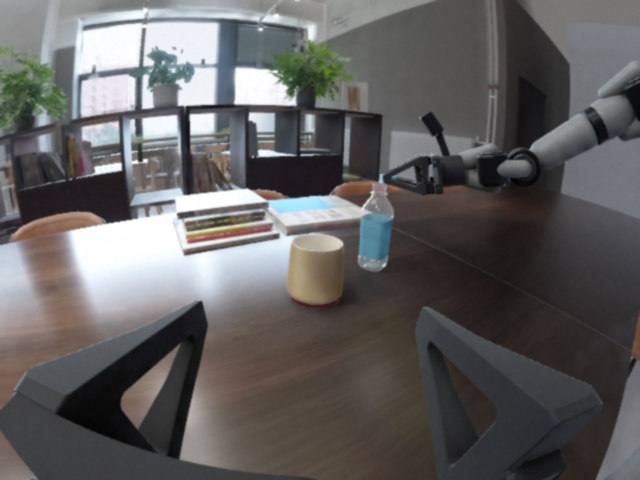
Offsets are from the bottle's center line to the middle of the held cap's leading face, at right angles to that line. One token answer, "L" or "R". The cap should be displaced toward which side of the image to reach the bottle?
L

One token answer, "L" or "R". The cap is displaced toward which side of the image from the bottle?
R

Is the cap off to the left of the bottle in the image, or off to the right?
It's off to the right.
